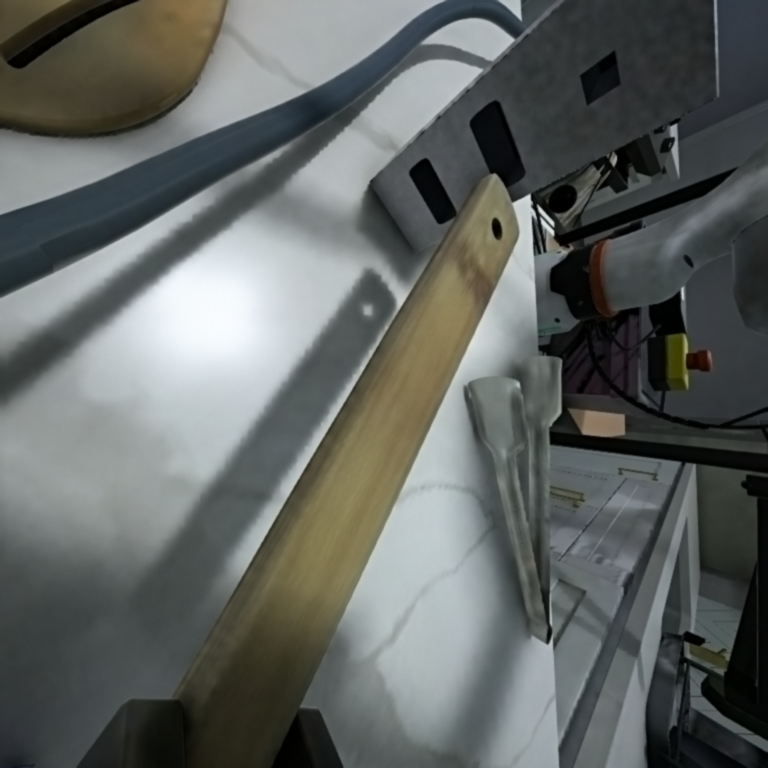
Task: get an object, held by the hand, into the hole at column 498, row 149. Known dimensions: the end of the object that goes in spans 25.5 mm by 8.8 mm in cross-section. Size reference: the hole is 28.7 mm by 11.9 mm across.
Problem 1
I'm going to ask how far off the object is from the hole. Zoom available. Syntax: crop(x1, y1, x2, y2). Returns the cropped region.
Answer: crop(360, 90, 750, 480)
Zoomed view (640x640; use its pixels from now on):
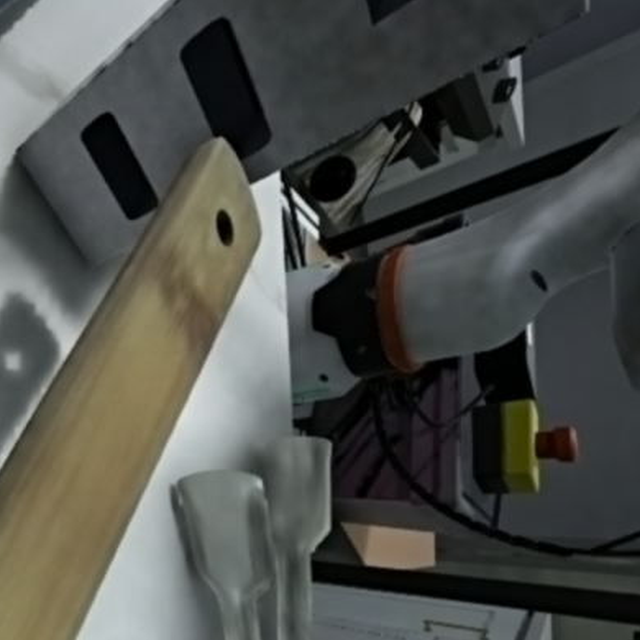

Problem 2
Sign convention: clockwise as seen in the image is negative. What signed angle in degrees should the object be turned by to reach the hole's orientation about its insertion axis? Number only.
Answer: 2

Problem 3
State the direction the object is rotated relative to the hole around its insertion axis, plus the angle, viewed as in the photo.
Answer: clockwise, 2°

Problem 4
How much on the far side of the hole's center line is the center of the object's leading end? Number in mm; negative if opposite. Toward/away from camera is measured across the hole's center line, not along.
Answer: 5.2

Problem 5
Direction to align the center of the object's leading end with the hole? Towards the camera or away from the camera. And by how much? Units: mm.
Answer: 5.2 mm towards

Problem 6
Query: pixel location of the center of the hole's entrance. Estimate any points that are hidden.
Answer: (226, 97)

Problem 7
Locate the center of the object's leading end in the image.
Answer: (231, 186)

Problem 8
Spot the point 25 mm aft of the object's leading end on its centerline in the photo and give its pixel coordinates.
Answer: (196, 251)

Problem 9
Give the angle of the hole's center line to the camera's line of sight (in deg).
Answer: 24

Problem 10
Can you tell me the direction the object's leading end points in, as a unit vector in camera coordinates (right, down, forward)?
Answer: [0.45, -0.79, 0.41]

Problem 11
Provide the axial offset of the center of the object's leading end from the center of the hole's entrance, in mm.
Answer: 19.2

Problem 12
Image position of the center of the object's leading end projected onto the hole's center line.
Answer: (200, 137)

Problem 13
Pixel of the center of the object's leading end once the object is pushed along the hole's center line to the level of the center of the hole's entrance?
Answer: (253, 145)
